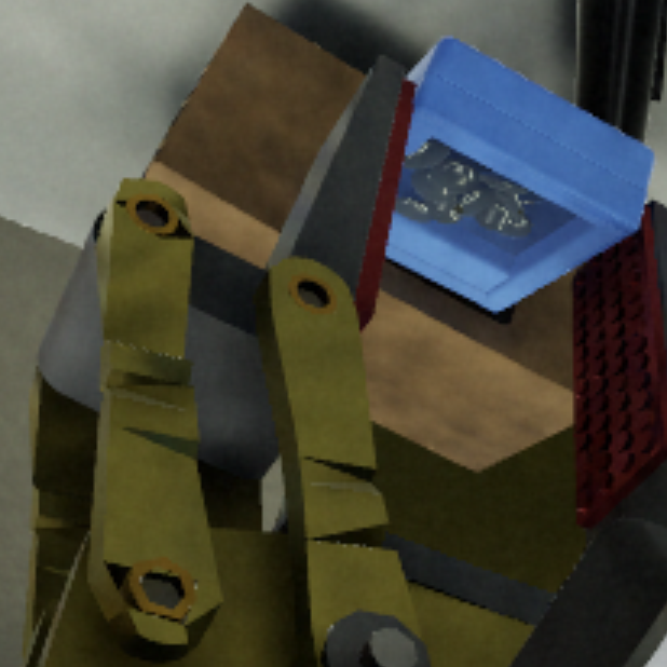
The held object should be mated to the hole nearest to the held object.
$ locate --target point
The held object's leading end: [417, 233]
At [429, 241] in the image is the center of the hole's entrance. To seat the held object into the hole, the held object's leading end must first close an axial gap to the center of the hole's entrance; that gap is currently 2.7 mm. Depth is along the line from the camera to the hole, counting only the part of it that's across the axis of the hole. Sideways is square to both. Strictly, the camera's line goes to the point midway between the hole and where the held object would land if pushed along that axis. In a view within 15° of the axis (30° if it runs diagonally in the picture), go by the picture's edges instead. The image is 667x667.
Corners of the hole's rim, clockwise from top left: [351, 152], [529, 256], [509, 329], [320, 224]
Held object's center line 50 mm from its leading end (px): [533, 140]
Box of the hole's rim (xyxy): [320, 152, 529, 329]
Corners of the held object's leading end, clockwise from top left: [338, 150], [519, 245], [496, 315], [307, 219]
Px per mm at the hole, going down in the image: 4.9
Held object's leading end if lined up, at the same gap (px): [435, 236]
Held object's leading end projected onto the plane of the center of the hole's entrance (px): [411, 239]
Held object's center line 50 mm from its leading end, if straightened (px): [552, 113]

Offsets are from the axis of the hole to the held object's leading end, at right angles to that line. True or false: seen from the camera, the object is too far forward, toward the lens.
True

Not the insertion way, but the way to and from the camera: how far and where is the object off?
3.1 mm too close to the camera

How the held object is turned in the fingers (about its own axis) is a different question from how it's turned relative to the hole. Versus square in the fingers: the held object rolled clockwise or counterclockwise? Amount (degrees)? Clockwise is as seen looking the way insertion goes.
Clockwise, 1 deg

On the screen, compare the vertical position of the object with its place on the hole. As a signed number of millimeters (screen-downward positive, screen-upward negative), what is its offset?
-2.8 mm

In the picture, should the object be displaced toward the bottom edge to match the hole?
Yes

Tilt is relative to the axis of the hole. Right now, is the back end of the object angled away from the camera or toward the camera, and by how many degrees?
Toward the camera, 8 degrees

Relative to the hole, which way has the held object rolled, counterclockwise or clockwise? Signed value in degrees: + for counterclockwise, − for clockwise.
+1

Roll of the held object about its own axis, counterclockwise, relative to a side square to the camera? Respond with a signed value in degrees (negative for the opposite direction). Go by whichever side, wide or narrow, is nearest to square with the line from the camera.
+27
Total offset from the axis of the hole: 4.2 mm
